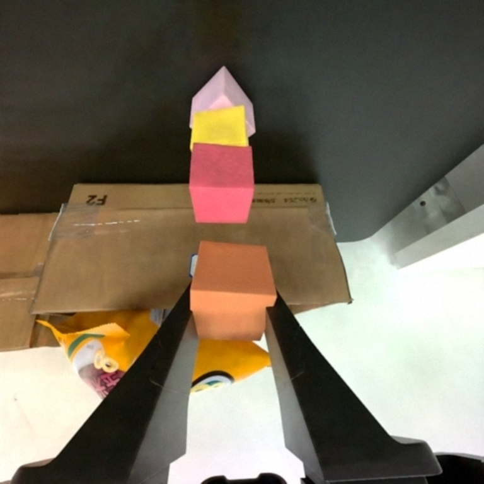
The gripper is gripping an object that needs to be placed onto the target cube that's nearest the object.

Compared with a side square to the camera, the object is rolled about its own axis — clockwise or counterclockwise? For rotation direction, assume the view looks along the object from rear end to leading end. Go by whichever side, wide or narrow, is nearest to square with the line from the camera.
Clockwise
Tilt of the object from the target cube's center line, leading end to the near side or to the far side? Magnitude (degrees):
Far side, 29.7°
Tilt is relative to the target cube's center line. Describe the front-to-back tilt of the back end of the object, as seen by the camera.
Leaning toward the camera
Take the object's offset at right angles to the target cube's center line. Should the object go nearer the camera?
Yes
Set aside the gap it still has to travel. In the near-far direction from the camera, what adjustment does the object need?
Move it nearer the camera.
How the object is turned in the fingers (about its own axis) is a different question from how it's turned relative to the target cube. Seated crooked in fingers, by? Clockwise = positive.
+9.8°
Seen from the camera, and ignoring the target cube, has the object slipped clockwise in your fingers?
Yes
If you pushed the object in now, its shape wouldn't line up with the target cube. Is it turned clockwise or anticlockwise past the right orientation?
It's turned clockwise past it.
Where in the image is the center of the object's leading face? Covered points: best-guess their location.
(230, 266)
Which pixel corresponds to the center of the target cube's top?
(222, 208)
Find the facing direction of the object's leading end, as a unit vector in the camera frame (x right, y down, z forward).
[-0.04, -0.58, 0.81]
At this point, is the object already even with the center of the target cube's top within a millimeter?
No
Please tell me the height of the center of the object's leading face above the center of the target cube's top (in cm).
3.4 cm
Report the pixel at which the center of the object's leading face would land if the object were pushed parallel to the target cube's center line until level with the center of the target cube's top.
(229, 216)
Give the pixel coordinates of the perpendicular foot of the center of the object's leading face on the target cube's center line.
(221, 261)
